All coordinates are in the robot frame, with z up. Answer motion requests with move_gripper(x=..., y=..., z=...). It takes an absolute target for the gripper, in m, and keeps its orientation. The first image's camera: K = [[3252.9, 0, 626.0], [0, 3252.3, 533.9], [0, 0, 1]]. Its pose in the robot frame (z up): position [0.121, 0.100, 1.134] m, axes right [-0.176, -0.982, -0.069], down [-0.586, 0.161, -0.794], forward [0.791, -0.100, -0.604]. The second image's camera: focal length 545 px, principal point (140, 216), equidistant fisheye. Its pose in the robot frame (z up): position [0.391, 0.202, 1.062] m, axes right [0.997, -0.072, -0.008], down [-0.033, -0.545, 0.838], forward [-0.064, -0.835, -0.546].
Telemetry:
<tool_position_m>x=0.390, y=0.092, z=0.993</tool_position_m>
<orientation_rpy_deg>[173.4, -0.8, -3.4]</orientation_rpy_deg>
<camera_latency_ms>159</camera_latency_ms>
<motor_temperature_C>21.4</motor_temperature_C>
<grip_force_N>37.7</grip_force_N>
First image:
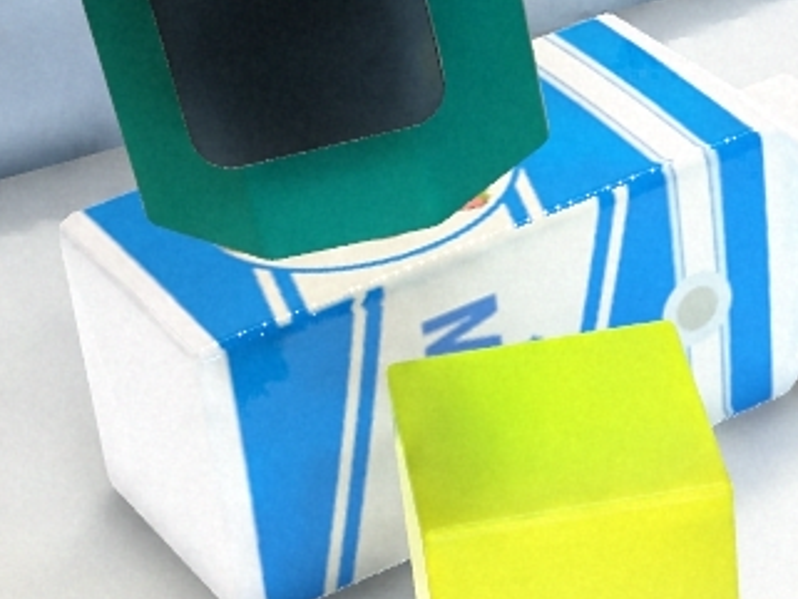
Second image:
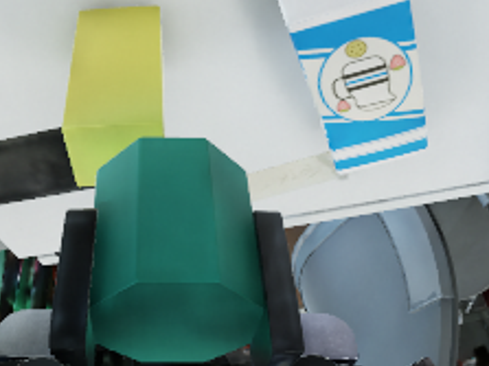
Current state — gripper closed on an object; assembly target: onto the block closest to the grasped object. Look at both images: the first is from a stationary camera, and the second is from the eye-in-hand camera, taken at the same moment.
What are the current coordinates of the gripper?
x=0.390, y=0.092, z=0.993
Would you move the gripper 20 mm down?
move_gripper(x=0.390, y=0.092, z=0.973)
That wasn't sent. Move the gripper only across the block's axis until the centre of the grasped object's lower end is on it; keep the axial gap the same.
move_gripper(x=0.373, y=0.077, z=0.993)
